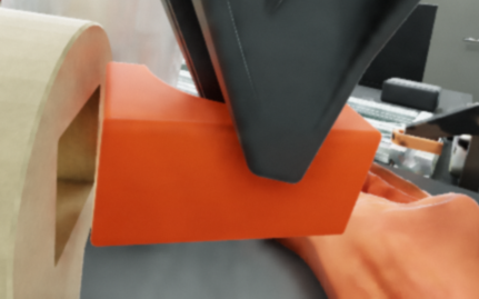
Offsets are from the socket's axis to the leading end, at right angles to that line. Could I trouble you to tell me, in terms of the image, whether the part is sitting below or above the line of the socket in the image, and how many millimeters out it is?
Above, 4.9 mm
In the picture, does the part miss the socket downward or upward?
It misses upward in the picture.
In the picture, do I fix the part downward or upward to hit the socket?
Fix it downward in the picture.
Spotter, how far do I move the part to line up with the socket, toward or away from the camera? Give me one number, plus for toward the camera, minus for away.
-7.4 mm
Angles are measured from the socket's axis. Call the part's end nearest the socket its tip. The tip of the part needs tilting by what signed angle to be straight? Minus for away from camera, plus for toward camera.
-11.6°
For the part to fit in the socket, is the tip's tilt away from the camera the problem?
No
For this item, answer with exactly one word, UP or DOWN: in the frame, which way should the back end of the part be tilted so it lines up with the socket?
DOWN
